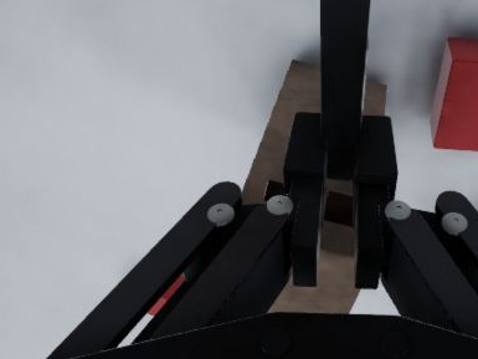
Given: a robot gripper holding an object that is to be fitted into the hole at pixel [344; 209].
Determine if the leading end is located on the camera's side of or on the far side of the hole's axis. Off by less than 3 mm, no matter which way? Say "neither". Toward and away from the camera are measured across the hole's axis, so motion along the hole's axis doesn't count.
Camera's side
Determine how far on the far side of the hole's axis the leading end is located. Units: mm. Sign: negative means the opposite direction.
-6.6
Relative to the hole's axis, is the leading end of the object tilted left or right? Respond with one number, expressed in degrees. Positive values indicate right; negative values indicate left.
10
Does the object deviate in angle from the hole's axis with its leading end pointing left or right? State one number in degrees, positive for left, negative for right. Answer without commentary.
-10
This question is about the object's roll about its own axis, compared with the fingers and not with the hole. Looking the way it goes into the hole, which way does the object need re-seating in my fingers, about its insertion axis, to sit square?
Counterclockwise
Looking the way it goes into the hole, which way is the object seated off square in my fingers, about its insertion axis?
Clockwise
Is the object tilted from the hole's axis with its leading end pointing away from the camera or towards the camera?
Away
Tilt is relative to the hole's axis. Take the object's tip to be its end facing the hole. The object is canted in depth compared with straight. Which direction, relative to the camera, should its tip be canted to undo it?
Toward the camera
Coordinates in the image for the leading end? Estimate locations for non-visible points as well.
(340, 170)
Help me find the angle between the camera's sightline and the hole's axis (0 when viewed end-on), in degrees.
42°
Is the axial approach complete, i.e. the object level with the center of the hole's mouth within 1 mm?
No
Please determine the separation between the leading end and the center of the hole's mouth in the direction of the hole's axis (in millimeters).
19.4 mm
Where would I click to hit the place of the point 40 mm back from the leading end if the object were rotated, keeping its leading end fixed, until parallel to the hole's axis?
(390, 24)
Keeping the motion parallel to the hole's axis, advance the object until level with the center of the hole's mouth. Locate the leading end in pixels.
(322, 222)
